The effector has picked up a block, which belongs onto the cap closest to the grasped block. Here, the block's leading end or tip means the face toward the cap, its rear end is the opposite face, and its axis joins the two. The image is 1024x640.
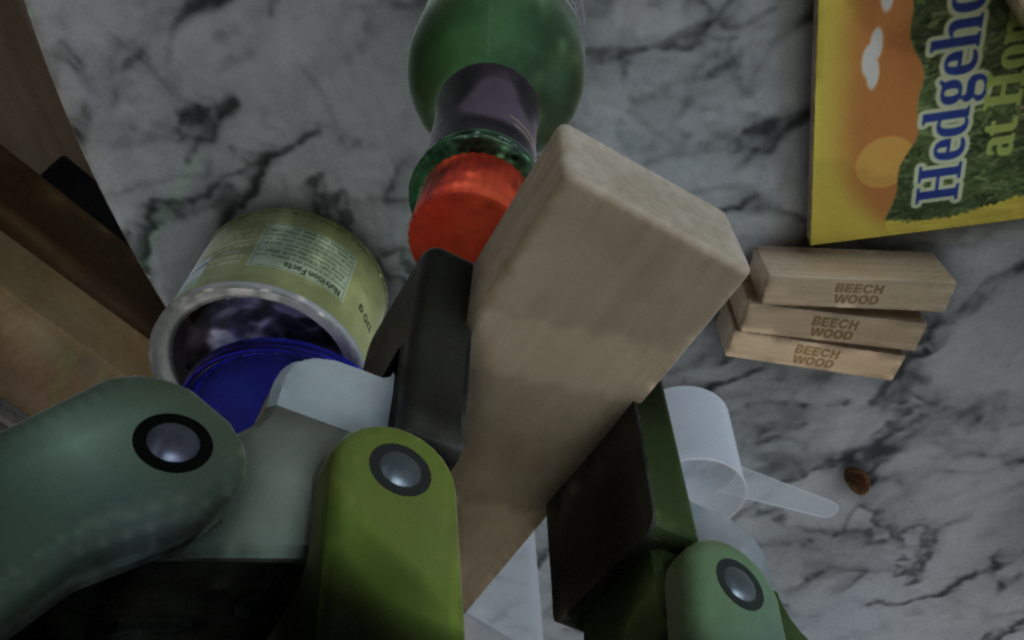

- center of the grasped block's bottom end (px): x=502, y=373
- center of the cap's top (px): x=468, y=245
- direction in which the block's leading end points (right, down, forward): [0.00, -0.57, 0.82]
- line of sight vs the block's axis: 38.2 degrees
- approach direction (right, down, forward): [0.04, -0.59, 0.80]
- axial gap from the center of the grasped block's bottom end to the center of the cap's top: 39.6 mm
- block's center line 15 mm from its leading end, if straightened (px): x=496, y=446
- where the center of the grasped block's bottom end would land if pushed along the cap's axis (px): x=512, y=234

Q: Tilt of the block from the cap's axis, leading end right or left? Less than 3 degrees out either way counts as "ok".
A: ok

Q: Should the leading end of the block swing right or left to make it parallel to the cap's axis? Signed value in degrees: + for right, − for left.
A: 2.0

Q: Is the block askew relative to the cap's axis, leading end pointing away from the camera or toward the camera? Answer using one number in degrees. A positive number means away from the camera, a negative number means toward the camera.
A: 2.1

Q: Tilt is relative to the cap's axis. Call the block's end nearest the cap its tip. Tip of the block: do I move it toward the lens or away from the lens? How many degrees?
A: Toward the lens, 2.1°

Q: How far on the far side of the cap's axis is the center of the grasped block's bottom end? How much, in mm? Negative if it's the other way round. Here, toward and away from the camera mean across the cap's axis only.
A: -3.4

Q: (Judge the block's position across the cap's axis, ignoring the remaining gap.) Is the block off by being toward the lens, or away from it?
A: Toward the lens, 3.4 mm.

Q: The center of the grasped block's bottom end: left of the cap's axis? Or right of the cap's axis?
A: right

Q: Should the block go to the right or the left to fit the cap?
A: It should go to the left.

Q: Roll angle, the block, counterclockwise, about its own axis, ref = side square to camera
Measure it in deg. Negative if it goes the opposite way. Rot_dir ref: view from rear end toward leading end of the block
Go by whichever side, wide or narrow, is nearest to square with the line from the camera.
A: -28.1
